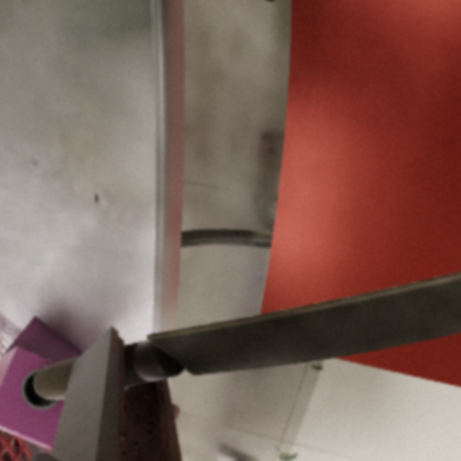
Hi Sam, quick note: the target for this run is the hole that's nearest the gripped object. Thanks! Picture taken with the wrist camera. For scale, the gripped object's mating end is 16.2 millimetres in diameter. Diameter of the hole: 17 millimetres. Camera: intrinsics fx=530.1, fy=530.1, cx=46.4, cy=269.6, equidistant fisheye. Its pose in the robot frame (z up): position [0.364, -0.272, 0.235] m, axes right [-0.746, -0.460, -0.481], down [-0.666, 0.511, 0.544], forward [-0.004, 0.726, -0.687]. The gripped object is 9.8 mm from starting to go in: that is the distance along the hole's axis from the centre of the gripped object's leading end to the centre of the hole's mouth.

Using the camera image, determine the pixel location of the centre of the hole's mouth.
(41, 389)
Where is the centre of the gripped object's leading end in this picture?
(47, 383)
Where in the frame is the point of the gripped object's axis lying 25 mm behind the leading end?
(70, 378)
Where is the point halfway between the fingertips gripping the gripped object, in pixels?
(120, 368)
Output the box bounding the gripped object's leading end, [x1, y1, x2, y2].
[32, 368, 61, 399]
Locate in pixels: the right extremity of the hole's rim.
(58, 389)
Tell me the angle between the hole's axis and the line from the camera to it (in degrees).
13
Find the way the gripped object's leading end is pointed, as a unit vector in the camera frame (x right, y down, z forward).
[-0.40, 0.28, 0.87]
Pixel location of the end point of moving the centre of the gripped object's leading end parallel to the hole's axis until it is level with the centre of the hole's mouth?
(42, 384)
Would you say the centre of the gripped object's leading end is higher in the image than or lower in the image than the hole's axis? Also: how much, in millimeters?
2.3 mm higher
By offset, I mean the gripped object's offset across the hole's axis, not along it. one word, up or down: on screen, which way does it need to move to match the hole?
down
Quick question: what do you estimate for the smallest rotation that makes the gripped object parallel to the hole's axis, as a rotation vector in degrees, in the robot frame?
[-8, 3, 6]
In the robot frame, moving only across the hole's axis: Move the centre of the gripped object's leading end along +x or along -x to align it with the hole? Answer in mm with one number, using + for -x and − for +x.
1.2
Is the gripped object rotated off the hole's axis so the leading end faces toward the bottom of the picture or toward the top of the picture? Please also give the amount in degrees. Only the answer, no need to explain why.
2° down
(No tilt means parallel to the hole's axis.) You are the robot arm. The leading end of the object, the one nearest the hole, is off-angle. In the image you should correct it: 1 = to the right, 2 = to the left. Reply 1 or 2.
1
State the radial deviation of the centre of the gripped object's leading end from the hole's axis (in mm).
2.4
